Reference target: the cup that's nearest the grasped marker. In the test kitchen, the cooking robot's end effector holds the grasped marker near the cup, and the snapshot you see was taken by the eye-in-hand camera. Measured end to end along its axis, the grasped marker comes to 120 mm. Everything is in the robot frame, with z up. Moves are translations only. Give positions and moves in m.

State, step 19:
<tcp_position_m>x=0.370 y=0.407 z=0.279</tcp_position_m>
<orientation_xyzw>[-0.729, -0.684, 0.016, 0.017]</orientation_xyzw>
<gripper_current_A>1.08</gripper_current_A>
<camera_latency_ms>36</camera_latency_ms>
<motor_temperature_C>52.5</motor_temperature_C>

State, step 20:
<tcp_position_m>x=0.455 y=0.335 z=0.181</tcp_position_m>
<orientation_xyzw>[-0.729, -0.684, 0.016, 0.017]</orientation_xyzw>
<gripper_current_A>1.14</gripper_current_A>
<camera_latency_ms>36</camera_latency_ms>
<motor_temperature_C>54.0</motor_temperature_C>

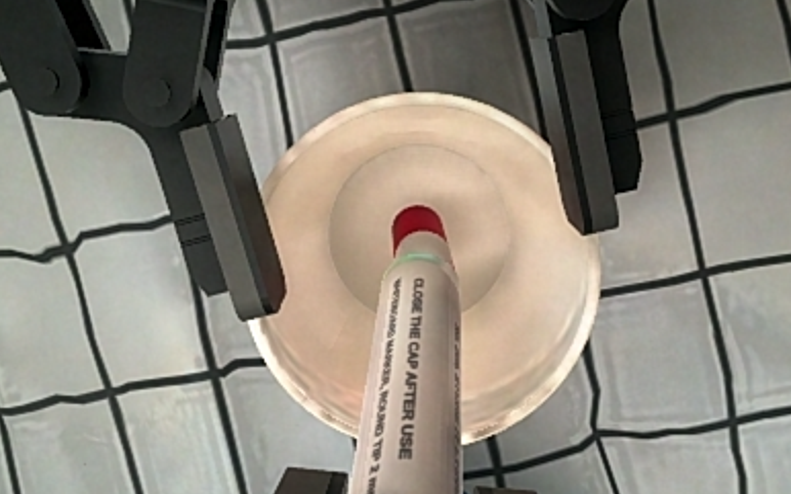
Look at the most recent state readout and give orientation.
[-0.729, -0.684, 0.016, 0.017]

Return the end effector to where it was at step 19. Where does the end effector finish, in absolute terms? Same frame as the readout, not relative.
x=0.370 y=0.407 z=0.279
